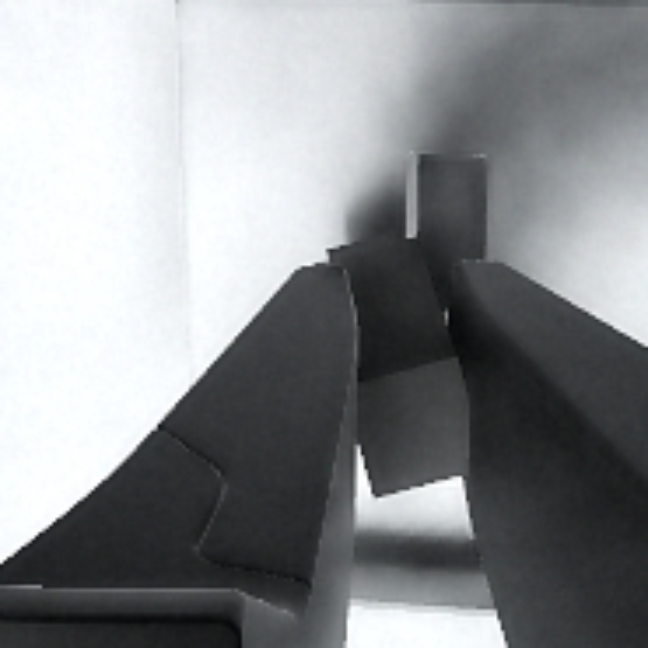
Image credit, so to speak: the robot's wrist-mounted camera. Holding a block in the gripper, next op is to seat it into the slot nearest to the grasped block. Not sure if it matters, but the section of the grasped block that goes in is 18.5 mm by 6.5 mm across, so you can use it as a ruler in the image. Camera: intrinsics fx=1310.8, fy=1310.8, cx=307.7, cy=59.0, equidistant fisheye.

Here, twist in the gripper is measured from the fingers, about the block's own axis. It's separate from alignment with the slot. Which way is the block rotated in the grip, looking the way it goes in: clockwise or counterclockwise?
counterclockwise
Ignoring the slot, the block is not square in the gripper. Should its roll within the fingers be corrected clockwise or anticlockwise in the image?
Clockwise
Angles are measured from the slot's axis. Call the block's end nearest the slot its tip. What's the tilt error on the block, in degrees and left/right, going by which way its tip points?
11° left
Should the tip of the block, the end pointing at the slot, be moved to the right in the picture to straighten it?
Yes
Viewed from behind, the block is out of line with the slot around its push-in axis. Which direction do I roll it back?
Clockwise
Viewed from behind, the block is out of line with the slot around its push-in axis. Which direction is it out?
Counterclockwise
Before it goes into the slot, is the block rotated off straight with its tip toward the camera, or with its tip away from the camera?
It's rotated with its tip away from the camera.
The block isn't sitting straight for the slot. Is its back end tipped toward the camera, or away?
Toward
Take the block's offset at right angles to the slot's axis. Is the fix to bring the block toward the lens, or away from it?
Toward the lens, 8 mm.
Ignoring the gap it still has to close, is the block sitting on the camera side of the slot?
No
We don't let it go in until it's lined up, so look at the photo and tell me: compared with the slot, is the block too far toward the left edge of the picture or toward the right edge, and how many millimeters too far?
Toward the left edge, 3 mm
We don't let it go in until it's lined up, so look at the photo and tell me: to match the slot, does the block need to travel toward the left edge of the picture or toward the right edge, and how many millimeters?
Toward the right edge, 3 mm
